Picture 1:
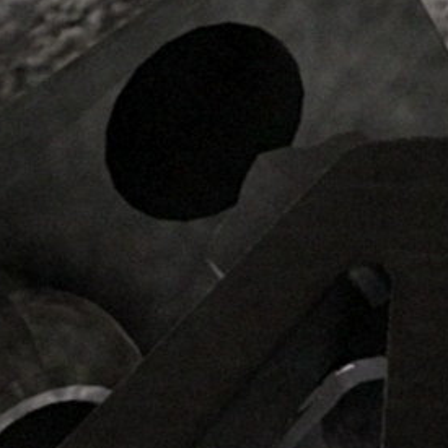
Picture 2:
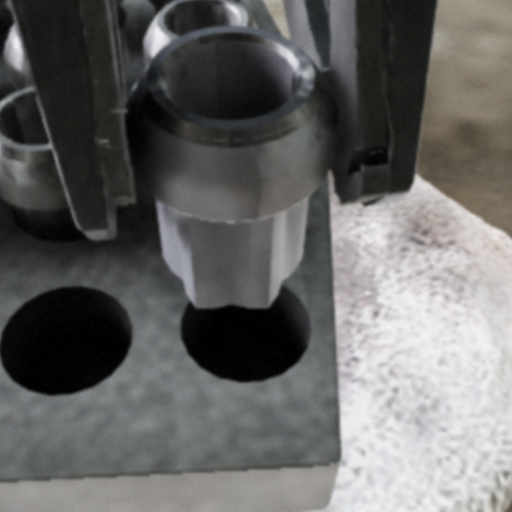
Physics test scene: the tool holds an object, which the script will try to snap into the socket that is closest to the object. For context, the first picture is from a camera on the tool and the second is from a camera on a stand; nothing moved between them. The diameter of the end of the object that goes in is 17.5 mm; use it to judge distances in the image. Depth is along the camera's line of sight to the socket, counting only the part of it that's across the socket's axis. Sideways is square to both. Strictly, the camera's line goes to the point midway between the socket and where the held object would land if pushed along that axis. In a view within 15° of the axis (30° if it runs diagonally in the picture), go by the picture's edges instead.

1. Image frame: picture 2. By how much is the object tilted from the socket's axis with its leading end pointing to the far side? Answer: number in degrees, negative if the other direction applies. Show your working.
If it were straight, the object would be seen about 40° from end-on
It's seen about 39° from end-on
Its back end leans 40 - 39 = 1° to the near side, so its leading end points to the far side
=> 1
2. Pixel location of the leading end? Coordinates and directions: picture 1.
(300,224)
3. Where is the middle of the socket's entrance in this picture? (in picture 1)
(206,124)
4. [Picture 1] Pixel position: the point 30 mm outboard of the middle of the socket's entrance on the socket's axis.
(410,321)
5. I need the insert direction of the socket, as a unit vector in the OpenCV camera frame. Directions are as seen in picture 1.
[-0.52, -0.52, 0.68]
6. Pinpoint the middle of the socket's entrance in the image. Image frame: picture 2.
(245,326)
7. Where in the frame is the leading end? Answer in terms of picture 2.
(232,260)
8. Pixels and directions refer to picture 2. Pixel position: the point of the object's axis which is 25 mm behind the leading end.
(231,101)
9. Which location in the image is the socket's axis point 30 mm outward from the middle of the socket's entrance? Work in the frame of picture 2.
(247,167)
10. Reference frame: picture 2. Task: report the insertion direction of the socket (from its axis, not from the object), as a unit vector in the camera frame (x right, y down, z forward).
[0.01, 0.64, 0.77]
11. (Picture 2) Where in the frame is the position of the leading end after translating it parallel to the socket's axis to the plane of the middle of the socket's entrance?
(233,325)
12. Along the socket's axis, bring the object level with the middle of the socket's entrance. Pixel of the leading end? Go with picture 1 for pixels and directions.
(213,139)
